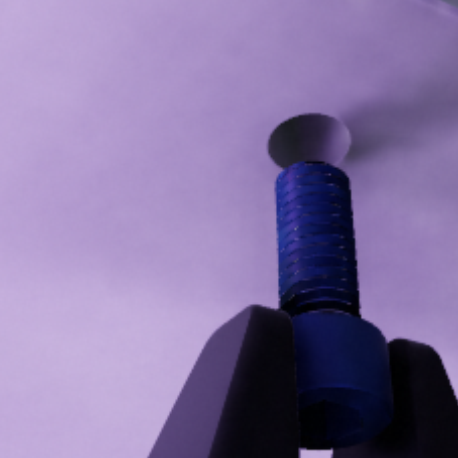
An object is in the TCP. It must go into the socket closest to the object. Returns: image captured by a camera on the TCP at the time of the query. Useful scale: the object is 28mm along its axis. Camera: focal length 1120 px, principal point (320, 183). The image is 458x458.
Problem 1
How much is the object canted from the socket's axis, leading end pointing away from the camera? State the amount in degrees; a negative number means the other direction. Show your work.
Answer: Leading end at (312, 182)
20 mm back along its center line: (322, 342)
If it were straight, that would be at (334, 332)
The difference has a component of 8.9 px away from the camera
At about 6.11 px/mm, that's 8.9 / 6.11 = 1.5 mm
Its rear end leans asin(1.5 / 20) = 4° that way, so its leading end points towards the camera
Answer: -4
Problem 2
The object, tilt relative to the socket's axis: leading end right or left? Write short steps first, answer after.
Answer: Leading end at (312, 182)
20 mm back along its center line: (322, 342)
If it were straight, that would be at (334, 332)
The difference has a component of 13.6 px left
At about 10.4 px/mm, that's 13.6 / 10.4 = 1.3 mm
Its rear end leans asin(1.3 / 20) = 4° that way, so its leading end points right
Answer: right
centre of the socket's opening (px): (309, 144)
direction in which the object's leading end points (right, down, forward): [-0.06, -0.77, 0.63]
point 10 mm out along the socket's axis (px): (319, 211)
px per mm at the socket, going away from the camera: 6.4
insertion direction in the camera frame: [-0.11, -0.72, 0.69]
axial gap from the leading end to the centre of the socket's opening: 5.3 mm
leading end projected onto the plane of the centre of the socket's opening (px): (307, 148)
